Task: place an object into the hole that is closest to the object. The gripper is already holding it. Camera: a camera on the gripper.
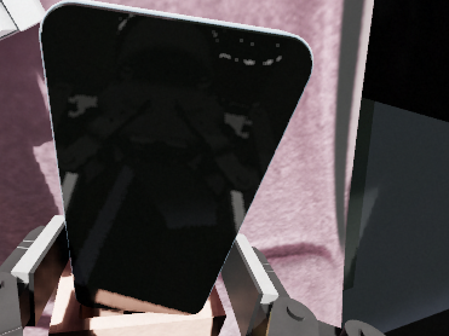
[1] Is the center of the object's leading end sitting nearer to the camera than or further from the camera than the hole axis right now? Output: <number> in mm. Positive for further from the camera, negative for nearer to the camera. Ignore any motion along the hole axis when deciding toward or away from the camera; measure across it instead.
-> -0.5
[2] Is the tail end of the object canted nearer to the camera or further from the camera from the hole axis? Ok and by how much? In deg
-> 7° nearer
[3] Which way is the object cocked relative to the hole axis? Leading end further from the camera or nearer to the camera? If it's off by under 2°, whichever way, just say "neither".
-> further
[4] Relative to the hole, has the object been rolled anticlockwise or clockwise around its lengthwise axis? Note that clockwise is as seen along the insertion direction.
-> clockwise
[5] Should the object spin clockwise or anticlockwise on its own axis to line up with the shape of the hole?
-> anticlockwise
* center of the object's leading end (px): x=139, y=305
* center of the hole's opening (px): x=143, y=305
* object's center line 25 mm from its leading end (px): x=143, y=282
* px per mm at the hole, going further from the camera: 1.7
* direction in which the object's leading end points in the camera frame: [-0.14, 0.81, 0.56]
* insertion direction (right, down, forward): [-0.13, 0.88, 0.46]
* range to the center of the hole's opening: 16.8 cm
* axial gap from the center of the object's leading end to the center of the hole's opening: 0.5 mm
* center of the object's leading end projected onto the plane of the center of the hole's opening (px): x=139, y=305
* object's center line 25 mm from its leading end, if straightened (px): x=143, y=276
